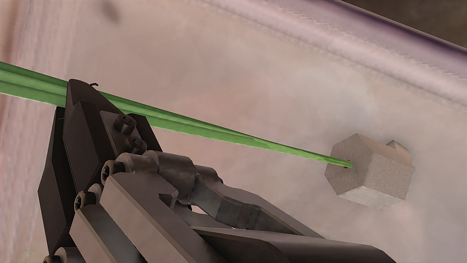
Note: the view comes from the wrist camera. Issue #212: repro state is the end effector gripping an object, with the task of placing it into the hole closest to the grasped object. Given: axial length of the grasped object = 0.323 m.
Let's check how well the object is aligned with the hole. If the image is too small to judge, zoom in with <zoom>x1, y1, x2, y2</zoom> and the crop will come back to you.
<zoom>300, 110, 400, 210</zoom>
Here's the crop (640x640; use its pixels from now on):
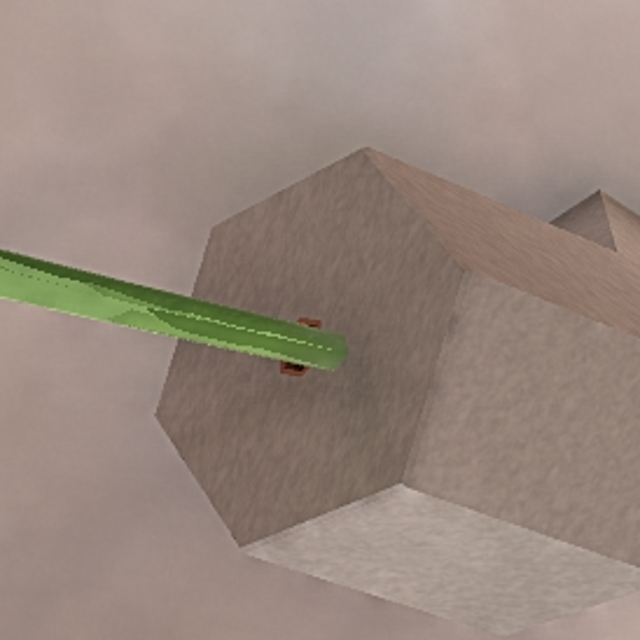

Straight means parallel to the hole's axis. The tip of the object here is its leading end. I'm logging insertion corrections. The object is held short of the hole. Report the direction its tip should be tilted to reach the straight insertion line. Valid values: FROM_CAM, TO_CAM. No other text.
TO_CAM

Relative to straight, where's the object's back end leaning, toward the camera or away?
It's leaning toward the camera.

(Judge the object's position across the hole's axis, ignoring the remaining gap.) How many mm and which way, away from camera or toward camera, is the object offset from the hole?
7 mm toward the camera.

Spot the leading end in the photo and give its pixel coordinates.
[337, 353]

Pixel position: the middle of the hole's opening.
[300, 347]

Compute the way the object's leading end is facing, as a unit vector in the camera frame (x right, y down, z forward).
[0.77, 0.20, 0.61]

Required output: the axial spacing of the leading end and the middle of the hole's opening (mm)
2

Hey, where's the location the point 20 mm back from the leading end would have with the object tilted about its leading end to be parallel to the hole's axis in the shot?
[172, 292]

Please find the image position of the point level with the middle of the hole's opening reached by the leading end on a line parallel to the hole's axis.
[351, 358]
